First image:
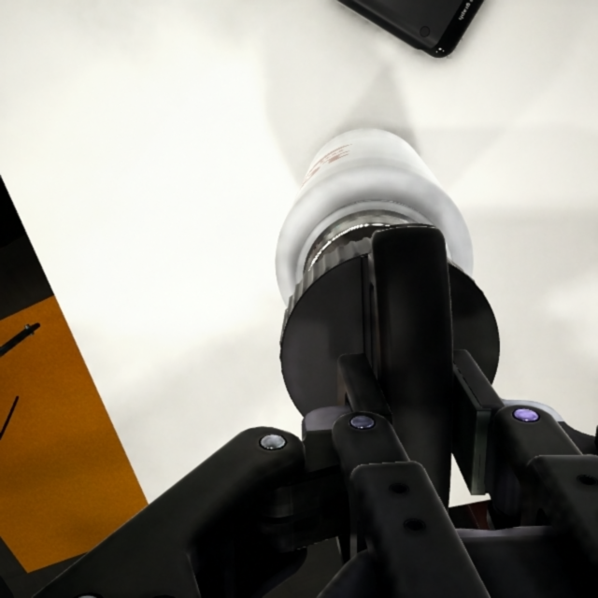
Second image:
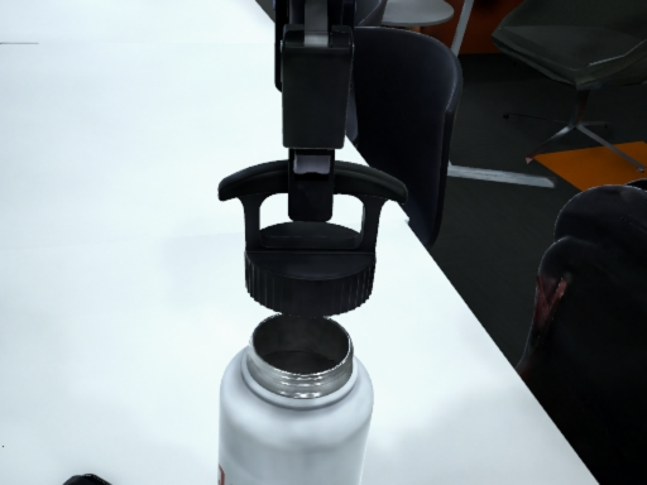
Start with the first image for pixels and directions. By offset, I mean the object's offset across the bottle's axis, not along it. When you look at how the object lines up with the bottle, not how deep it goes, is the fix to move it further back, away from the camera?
No
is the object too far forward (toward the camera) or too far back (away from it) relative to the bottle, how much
too far back, 1 mm
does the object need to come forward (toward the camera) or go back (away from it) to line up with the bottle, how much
forward, 1 mm
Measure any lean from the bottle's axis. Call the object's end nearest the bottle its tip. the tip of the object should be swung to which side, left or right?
right
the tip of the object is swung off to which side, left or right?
left
